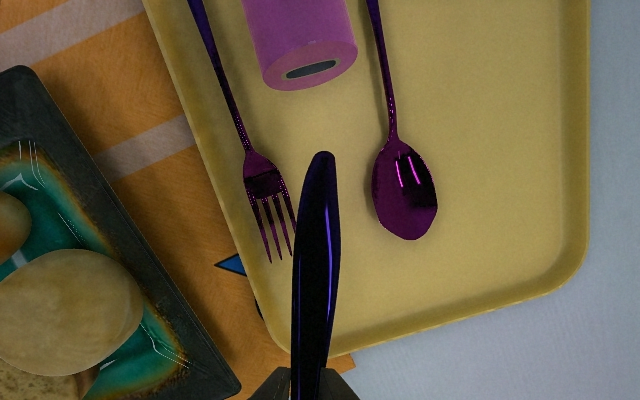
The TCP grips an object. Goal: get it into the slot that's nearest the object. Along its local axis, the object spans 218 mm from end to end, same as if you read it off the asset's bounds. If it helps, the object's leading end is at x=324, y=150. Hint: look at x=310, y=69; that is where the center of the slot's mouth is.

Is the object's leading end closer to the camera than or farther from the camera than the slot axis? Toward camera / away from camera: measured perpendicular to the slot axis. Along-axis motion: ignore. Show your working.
Leading end at x=324, y=150, slot at x=310, y=69
Gap along the axis ≈ 31.1 mm
Pushed straight in, it lands at x=302, y=67
Its miss has a component of 4.8 px closer to the camera
Scale that way ≈ 1.17 px/mm
Offset = 4.8 / 1.17 = 4.1 mm
Answer: Closer
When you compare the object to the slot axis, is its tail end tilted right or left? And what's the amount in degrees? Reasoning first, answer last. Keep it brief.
Leading end at x=324, y=150
50 mm back along its center line: x=314, y=282
If it were straight, that would be at x=360, y=278
The difference has a component of 44.5 px left
At about 2.62 px/mm, that's 44.5 / 2.62 = 17.0 mm
Its tail end leans asin(17.0 / 50) = 20° that way, so its leading end points right
Answer: Left, 20°
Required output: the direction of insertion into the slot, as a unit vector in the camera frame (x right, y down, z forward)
[-0.27, -0.96, -0.05]
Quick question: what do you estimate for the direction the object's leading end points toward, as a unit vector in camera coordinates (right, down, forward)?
[0.08, -1.00, -0.06]
